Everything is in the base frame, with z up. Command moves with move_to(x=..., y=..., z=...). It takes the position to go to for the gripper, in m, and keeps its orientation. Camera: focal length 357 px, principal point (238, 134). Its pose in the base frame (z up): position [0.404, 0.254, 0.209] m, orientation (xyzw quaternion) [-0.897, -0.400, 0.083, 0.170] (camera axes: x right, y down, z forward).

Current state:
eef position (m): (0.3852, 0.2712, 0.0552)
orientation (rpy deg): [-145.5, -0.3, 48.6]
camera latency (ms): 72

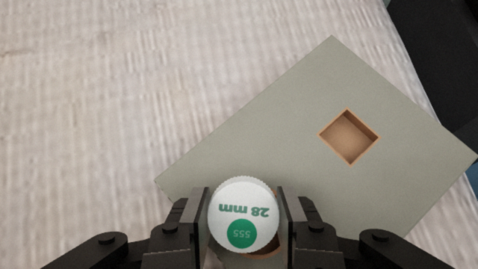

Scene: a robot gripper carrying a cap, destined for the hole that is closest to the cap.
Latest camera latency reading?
72 ms

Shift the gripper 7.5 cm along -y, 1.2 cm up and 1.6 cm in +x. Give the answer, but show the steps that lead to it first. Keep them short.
Now at (0.3852, 0.2712, 0.0552)
Move by (0.0160, -0.0750, 0.0120)
x: 0.3852 + 0.0160 = 0.4012
y: 0.2712 - 0.0750 = 0.1962
z: 0.0552 + 0.0120 = 0.0672
Answer: move_to(x=0.4012, y=0.1962, z=0.0672)
